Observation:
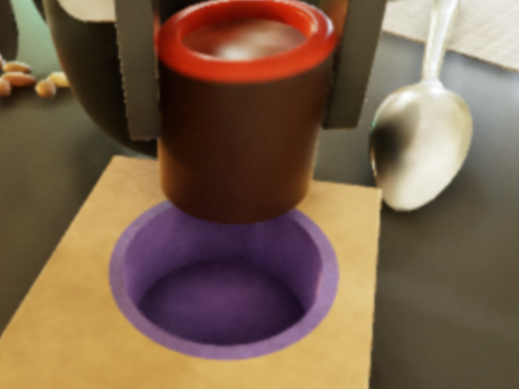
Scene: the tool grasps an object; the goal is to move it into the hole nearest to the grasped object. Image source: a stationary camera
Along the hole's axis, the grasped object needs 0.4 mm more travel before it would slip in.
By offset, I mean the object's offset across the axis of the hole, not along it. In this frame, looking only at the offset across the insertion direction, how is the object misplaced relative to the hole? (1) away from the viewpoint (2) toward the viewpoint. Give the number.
1

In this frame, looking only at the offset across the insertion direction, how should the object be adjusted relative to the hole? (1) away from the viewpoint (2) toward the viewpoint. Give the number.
2

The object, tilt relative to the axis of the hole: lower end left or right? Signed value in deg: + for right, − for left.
-0.6

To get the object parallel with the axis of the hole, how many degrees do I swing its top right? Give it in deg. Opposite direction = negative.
-0.6

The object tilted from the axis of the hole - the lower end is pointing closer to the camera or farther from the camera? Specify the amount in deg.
0.4° closer

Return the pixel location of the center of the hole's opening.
[220, 261]

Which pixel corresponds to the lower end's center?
[233, 174]

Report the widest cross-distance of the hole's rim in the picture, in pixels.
200

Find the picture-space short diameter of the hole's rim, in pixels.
148

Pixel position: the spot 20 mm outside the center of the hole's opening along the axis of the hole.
[221, 191]

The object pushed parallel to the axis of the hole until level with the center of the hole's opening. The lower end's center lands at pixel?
[233, 175]

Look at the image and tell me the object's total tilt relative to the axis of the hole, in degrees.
0.7
